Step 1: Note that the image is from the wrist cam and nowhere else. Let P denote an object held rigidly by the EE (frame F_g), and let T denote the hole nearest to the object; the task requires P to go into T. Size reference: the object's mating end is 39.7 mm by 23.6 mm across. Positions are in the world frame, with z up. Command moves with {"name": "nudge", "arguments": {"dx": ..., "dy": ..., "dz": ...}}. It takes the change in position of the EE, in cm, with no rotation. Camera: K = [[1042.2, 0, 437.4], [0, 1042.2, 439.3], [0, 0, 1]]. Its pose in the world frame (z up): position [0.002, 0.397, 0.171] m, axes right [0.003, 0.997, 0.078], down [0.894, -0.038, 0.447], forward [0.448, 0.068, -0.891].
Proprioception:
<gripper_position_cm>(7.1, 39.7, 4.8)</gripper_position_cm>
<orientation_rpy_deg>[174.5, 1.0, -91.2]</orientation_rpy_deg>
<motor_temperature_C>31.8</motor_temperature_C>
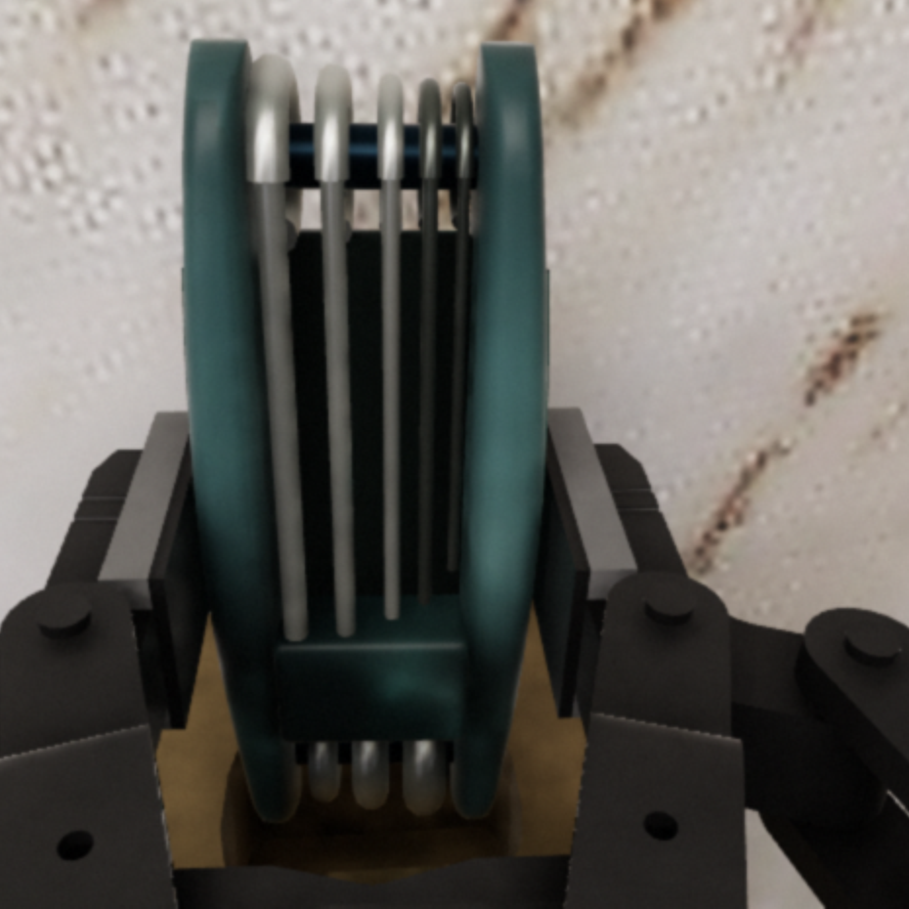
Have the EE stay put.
{"name": "nudge", "arguments": {"dx": 0.0, "dy": 0.0, "dz": 0.0}}
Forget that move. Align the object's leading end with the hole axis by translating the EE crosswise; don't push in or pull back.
{"name": "nudge", "arguments": {"dx": 0.0, "dy": -0.1, "dz": 0.0}}
